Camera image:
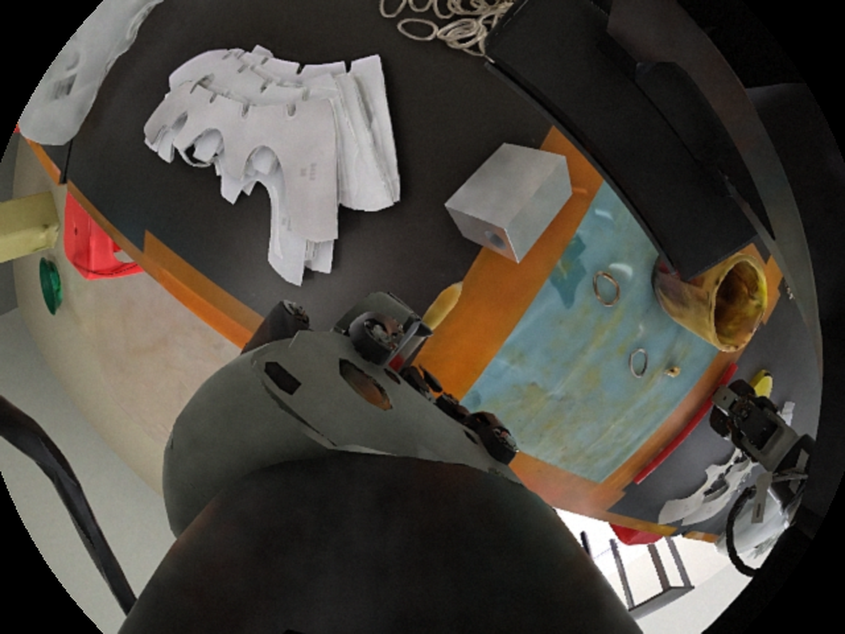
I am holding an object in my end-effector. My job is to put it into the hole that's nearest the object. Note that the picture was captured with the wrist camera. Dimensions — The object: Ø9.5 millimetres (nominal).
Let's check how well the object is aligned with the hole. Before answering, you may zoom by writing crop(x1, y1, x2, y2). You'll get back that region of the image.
crop(390, 210, 530, 350)
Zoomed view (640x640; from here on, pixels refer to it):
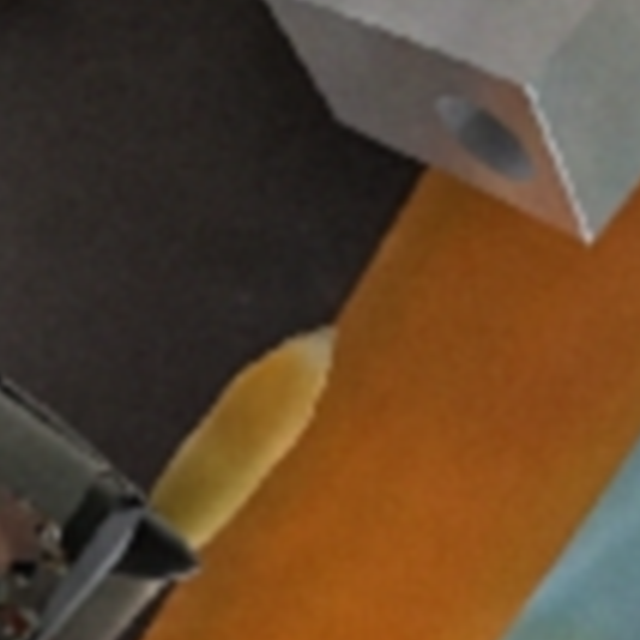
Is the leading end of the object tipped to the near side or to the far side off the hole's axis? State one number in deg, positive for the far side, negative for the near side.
4
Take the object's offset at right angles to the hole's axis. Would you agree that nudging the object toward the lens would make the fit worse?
No
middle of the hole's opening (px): (485, 139)
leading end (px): (333, 326)
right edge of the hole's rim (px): (532, 179)
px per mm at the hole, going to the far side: 3.2
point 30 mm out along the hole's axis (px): (317, 338)
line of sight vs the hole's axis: 68°
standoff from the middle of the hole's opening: 26.4 mm
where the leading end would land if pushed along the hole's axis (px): (474, 158)
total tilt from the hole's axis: 4°
